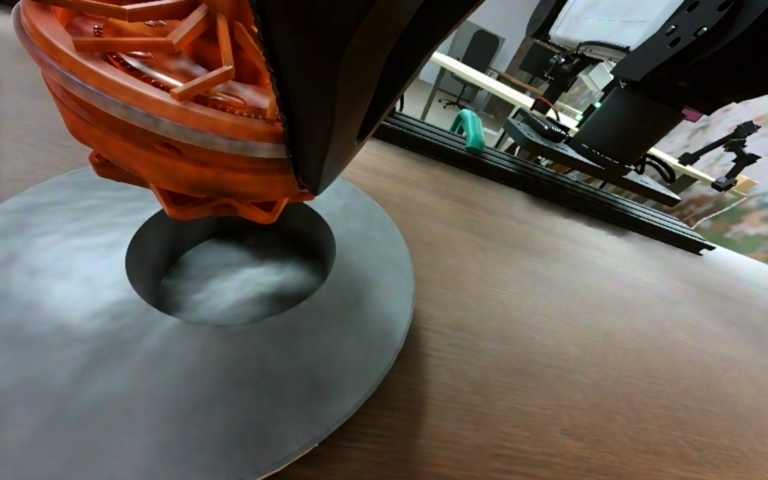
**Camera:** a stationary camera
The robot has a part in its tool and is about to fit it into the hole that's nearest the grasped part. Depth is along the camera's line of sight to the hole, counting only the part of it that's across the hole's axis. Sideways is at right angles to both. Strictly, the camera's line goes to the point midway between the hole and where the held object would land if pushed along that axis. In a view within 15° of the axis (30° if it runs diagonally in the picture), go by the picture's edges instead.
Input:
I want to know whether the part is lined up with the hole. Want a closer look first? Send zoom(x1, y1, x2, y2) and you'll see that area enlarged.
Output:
zoom(0, 0, 470, 470)
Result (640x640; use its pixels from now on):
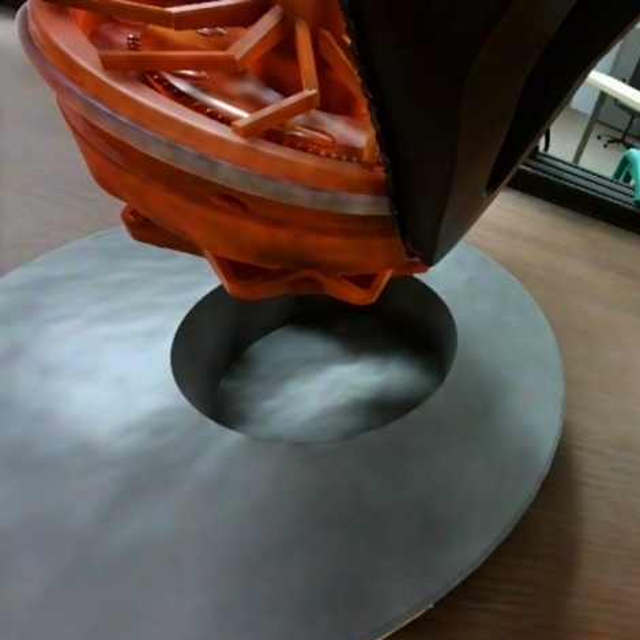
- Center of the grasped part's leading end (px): (311, 215)
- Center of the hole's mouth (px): (339, 327)
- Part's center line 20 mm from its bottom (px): (312, 111)
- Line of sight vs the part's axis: 54°
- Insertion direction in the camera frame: [-0.31, 0.68, 0.67]
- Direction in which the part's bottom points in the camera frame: [-0.45, 0.61, 0.66]
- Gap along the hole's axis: 0.0197 m
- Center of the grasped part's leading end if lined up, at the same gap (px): (331, 254)
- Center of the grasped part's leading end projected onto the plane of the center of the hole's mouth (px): (321, 289)
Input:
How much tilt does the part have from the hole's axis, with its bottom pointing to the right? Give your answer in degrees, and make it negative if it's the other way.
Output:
-6
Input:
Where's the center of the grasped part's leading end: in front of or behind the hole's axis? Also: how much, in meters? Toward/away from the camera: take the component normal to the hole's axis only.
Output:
0.0130 m behind
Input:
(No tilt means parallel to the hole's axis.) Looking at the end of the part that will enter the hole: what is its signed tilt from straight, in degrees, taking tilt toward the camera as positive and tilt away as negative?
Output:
-6°
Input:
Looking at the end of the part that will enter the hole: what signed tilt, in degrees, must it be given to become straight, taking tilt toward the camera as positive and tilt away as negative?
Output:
6°
